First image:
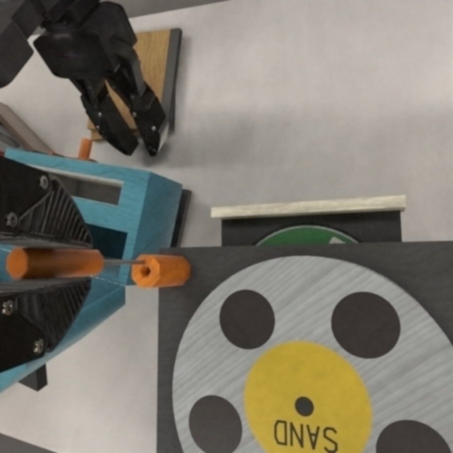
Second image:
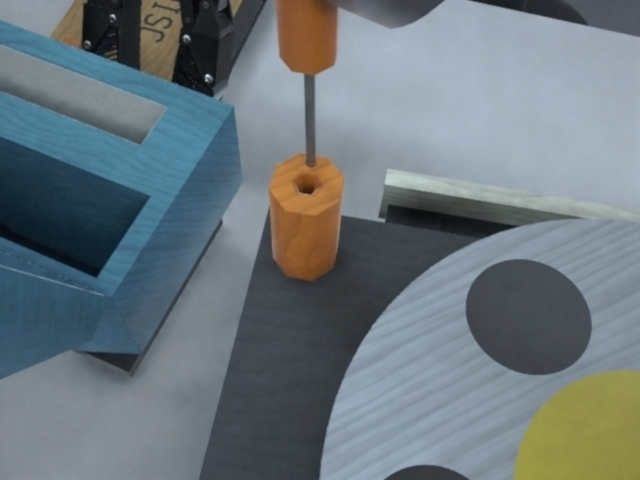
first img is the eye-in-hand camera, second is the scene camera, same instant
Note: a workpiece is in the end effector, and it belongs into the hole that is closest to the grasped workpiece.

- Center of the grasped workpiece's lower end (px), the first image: [144, 262]
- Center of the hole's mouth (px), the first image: [145, 271]
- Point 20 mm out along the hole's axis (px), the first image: [127, 271]
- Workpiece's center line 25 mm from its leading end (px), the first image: [120, 262]
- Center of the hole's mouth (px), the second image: [306, 183]
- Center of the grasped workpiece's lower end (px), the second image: [311, 165]
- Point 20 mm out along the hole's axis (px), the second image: [307, 143]
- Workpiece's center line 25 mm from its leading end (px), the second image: [310, 113]
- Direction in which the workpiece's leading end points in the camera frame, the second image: [0.00, 0.48, 0.88]
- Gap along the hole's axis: 1.3 mm
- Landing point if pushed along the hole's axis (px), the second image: [310, 167]
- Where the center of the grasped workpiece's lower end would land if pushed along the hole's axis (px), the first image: [145, 262]
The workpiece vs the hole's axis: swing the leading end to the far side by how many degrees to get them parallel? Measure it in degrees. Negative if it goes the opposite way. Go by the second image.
-1
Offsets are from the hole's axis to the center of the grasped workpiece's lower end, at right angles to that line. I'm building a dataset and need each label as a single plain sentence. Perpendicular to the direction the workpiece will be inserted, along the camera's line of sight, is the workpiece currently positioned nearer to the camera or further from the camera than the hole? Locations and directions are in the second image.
It is positioned further from the camera.
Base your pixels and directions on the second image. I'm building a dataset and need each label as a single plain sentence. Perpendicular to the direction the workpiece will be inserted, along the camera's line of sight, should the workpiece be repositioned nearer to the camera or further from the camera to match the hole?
It should be repositioned nearer to the camera.
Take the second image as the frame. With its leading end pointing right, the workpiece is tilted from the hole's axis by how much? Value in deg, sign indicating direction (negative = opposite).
+2
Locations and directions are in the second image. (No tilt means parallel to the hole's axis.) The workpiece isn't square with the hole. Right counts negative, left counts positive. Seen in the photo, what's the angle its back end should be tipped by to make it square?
-2°
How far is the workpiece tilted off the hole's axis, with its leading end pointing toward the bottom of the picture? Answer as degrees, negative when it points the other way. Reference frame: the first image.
-1
